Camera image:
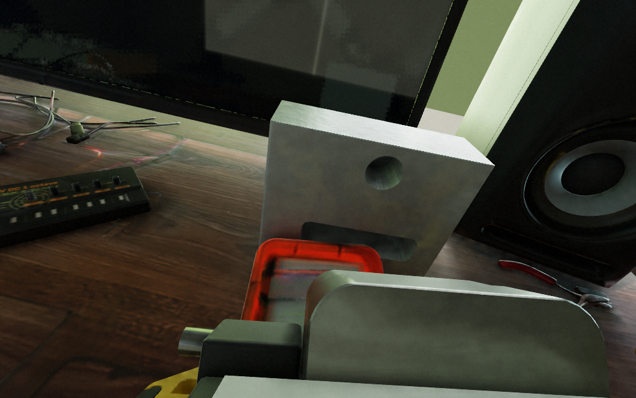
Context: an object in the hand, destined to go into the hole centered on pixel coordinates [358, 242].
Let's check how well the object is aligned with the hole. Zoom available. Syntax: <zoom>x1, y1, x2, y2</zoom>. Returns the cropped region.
<zoom>150, 58, 490, 398</zoom>
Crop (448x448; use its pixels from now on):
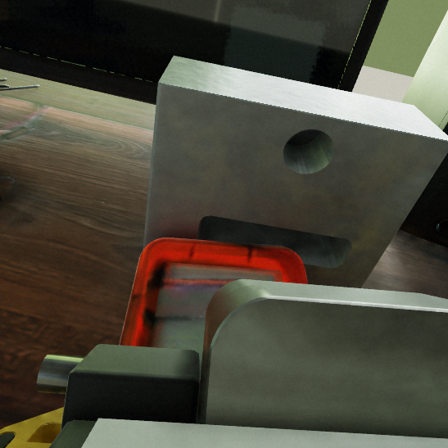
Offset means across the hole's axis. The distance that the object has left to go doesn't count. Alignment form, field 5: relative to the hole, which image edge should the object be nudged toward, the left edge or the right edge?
Right edge
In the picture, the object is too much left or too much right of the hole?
Too much left
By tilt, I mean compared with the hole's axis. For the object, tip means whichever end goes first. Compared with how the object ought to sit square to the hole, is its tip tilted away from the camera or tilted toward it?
Toward it
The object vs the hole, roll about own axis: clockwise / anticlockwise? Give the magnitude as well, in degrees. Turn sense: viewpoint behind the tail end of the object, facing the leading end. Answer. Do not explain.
Anticlockwise, 5.7°
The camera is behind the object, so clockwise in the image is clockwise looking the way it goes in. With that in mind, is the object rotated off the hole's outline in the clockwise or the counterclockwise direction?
It's rotated off in the counterclockwise direction.
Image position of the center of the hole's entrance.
(273, 243)
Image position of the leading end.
(222, 250)
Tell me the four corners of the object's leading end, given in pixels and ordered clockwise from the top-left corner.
(157, 234), (289, 244), (282, 265), (158, 256)
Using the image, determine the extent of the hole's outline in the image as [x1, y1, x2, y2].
[194, 213, 355, 269]
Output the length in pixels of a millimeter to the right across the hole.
1.9
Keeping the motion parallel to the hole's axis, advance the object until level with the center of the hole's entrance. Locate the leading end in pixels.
(222, 243)
